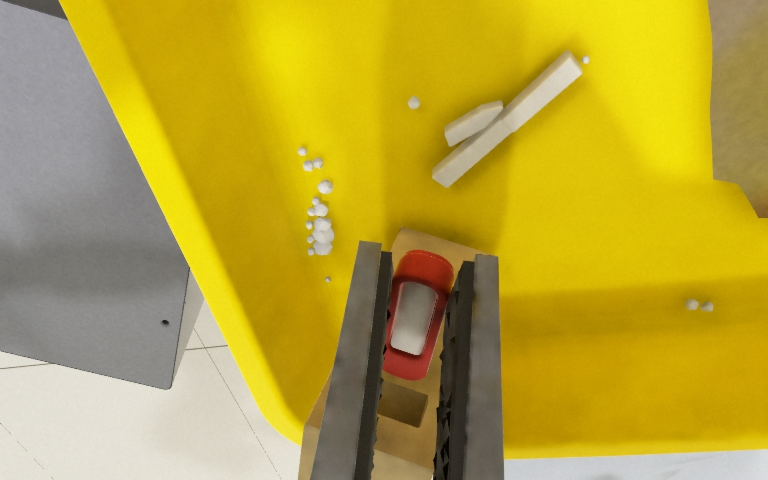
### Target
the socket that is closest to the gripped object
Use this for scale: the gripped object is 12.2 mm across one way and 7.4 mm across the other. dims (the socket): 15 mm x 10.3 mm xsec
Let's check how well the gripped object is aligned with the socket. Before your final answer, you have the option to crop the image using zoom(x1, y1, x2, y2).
zoom(210, 150, 530, 470)
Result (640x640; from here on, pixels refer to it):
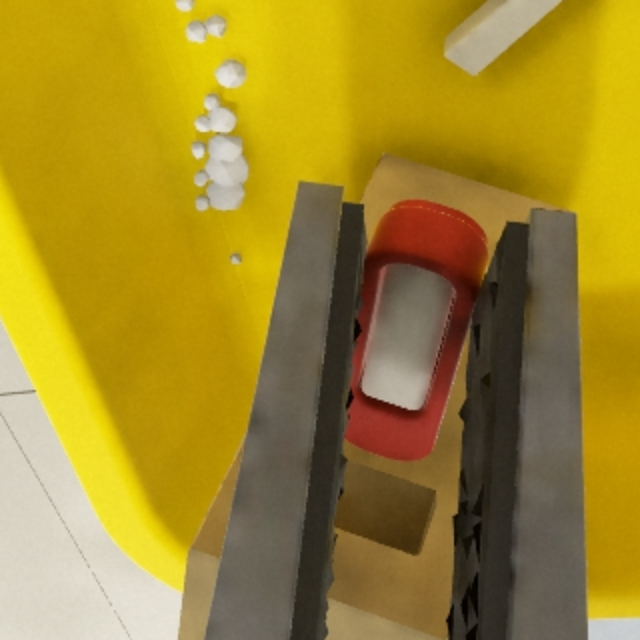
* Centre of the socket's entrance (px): x=372, y=503
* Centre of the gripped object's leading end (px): x=385, y=430
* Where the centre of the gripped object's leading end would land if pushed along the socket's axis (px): x=370, y=491
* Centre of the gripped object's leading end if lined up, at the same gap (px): x=387, y=443
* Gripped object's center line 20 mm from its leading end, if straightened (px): x=414, y=314
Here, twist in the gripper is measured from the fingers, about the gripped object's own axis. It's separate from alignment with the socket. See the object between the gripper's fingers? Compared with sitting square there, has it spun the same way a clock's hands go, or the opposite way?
It has spun the same way as a clock's hands, by 12°.
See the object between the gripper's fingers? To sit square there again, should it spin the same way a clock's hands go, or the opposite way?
It should spin the opposite way to a clock's hands, by 12°.
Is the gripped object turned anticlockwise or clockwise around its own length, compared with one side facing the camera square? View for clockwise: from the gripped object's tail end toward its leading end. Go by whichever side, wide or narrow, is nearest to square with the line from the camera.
Clockwise
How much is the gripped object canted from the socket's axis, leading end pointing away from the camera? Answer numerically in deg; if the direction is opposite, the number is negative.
9
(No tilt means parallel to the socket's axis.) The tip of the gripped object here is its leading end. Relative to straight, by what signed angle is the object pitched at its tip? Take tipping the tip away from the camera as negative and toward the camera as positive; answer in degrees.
-9°
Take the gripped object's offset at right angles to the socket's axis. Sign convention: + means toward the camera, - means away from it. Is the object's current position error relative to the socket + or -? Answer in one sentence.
The error is -.
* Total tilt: 9°
